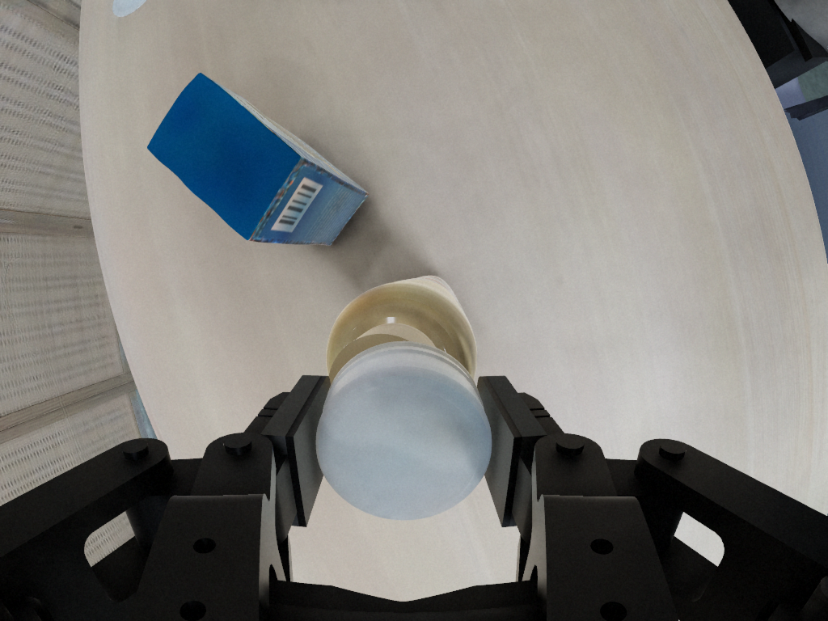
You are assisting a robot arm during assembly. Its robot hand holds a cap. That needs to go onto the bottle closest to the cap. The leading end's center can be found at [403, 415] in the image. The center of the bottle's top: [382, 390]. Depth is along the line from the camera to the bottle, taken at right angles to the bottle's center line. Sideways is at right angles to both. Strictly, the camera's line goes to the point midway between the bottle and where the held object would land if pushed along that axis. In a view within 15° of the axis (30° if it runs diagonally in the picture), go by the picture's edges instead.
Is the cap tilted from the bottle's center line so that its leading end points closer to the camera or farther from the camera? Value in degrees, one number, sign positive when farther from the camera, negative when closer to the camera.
-2
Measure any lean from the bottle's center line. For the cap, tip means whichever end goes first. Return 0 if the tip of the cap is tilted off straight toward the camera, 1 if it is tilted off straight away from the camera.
0
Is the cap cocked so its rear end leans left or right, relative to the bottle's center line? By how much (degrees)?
9° right
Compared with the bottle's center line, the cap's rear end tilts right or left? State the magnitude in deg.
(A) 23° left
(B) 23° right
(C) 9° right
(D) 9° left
C
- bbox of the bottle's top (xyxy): [327, 333, 439, 442]
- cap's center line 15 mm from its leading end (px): [403, 443]
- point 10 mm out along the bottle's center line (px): [376, 400]
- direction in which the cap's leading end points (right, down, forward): [-0.03, -0.19, 0.98]
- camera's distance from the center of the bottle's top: 12.6 cm
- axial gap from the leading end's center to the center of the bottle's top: 18.5 mm
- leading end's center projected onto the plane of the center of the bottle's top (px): [410, 395]
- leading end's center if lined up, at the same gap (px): [371, 409]
